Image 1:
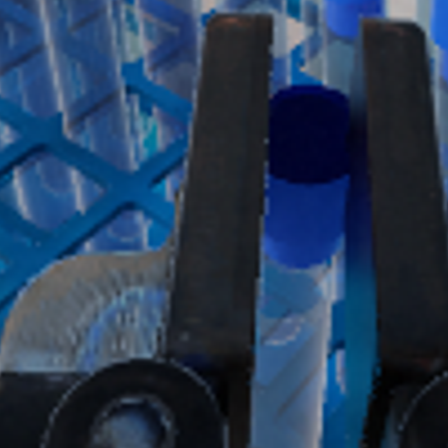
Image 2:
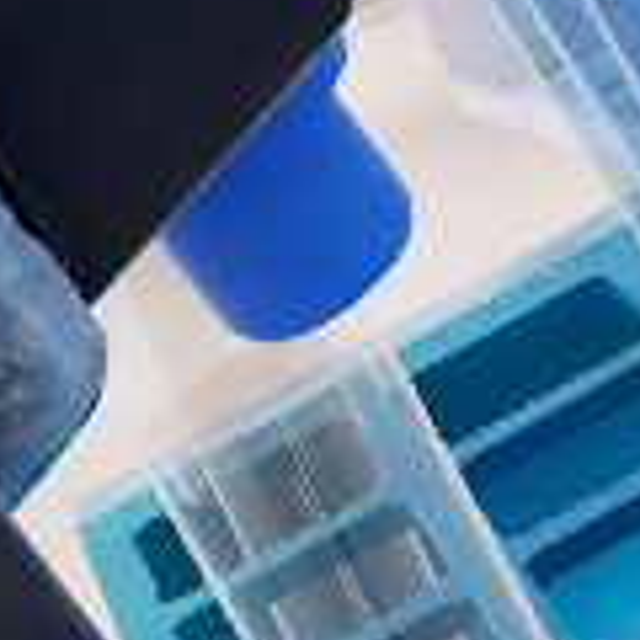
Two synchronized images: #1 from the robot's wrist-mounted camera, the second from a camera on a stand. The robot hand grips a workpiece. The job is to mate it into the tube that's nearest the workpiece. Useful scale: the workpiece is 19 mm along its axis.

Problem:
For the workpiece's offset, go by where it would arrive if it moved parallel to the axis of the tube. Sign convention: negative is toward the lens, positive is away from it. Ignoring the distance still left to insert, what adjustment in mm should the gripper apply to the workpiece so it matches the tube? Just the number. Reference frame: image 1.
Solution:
-5.1
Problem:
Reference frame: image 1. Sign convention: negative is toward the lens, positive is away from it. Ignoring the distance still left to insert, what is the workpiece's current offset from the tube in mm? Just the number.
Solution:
5.1
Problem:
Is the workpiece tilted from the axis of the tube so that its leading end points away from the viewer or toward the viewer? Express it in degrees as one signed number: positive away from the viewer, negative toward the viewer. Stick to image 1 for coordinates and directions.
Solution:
11
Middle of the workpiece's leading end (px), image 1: (300, 233)
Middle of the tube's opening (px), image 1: (281, 282)
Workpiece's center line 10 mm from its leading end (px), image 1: (304, 182)
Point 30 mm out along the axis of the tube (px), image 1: (293, 67)
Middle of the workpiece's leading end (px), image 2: (329, 273)
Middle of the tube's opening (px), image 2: (253, 384)
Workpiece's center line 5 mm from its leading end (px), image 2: (261, 187)
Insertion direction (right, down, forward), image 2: [0.41, 0.83, 0.39]
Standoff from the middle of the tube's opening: 0.23 cm
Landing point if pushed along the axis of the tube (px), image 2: (354, 318)
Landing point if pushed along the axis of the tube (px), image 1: (299, 248)
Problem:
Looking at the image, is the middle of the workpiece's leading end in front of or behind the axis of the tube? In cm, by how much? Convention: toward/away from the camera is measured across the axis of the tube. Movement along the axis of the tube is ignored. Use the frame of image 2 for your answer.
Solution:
0.15 cm behind
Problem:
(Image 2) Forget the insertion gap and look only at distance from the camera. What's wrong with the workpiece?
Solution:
Too far from the camera.
